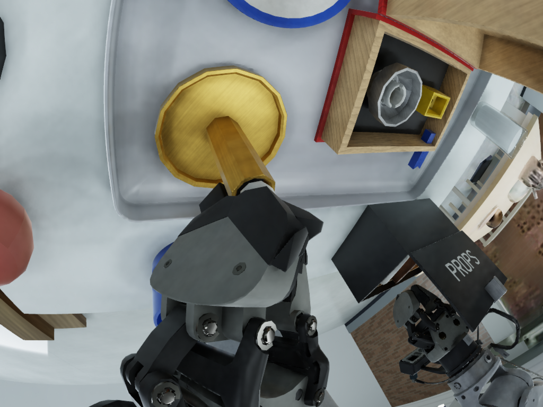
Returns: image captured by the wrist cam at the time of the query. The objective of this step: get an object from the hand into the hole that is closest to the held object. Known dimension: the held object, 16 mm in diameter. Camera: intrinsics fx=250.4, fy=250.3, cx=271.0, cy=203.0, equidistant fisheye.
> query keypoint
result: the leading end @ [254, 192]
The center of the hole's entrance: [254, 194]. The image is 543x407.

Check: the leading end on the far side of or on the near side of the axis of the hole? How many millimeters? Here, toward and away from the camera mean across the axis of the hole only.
4.4 mm to the near side
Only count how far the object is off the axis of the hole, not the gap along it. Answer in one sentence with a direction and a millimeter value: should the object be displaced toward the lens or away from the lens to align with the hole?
It should be displaced 4.4 mm away from the lens.
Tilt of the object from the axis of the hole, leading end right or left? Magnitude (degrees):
3° right
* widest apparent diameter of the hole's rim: 38 px
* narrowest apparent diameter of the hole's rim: 26 px
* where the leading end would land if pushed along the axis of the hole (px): [252, 188]
